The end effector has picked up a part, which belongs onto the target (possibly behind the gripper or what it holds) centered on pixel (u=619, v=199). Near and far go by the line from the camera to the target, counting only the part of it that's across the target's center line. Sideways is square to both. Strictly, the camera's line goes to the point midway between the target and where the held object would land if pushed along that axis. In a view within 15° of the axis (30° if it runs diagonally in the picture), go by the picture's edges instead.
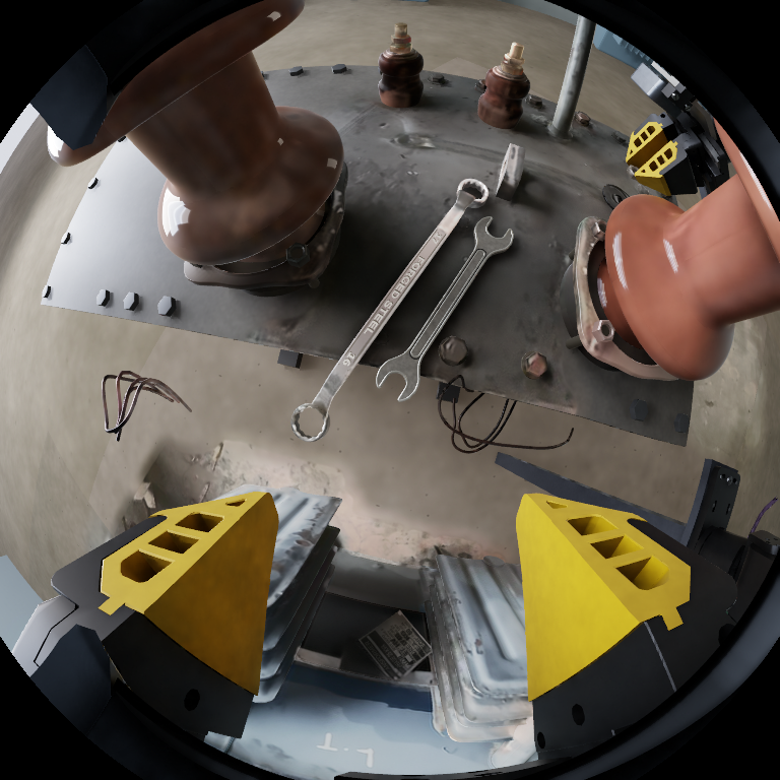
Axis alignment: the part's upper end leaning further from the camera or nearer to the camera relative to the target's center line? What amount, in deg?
Nearer, 4.7°
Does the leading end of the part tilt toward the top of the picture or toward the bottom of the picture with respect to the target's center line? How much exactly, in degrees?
Down, 2.5°
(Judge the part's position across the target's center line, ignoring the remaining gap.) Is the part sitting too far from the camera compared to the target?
Yes
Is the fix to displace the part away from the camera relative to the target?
No
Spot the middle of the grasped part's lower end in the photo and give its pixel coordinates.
(632, 174)
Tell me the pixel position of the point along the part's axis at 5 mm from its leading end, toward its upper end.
(634, 171)
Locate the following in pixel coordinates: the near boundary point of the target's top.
(611, 207)
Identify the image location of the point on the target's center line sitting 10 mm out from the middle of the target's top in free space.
(623, 194)
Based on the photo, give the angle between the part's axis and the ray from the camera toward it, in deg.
55.0°
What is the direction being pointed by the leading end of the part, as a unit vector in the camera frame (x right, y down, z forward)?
[0.12, 0.04, 0.99]
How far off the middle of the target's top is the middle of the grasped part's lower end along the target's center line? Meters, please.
0.031 m
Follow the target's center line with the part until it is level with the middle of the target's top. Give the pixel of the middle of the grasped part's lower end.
(618, 189)
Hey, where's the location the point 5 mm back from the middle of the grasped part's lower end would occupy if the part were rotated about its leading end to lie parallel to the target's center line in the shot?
(634, 171)
